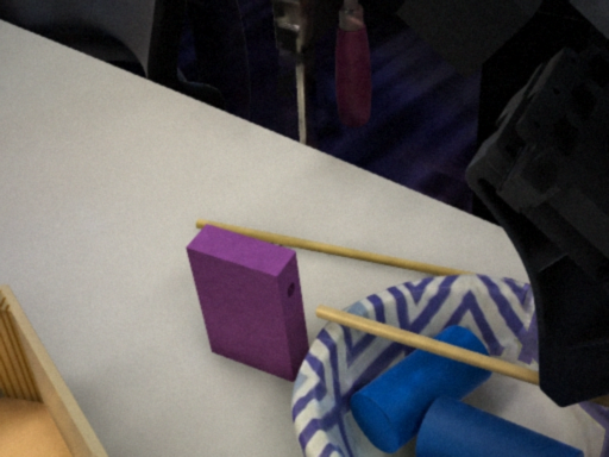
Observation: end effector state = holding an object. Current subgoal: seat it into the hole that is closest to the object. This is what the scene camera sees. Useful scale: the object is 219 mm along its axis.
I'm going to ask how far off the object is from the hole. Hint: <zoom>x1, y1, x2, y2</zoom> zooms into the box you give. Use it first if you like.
<zoom>240, 270, 370, 400</zoom>
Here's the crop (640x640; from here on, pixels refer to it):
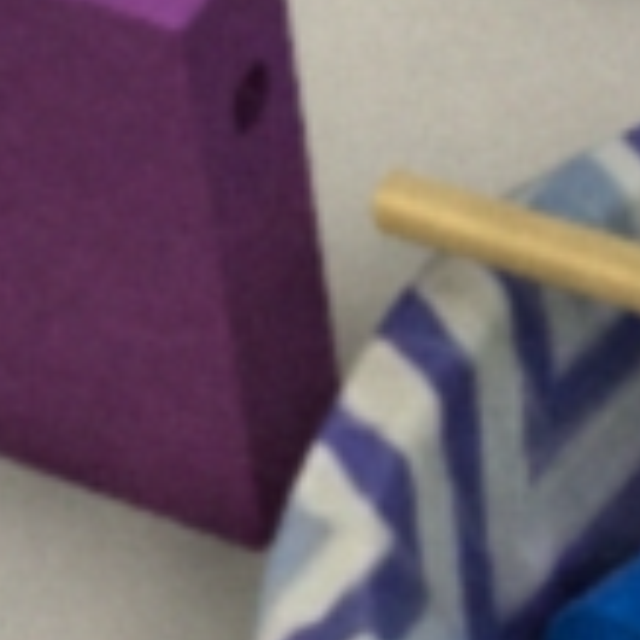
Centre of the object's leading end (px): (384,198)
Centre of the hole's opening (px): (250,97)
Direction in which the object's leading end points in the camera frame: [-0.89, -0.24, 0.40]
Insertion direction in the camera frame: [-0.88, -0.25, 0.41]
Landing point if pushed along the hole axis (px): (229,147)
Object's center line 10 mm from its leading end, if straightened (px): (486,232)
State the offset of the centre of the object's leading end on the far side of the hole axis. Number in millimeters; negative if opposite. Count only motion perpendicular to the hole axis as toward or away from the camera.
-1.1
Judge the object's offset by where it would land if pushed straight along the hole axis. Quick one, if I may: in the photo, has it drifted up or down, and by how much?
Down, 4.8 mm
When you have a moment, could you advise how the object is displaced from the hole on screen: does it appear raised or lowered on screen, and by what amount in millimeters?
Lowered, 4.8 mm
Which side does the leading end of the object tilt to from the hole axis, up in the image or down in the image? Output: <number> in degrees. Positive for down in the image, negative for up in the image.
1
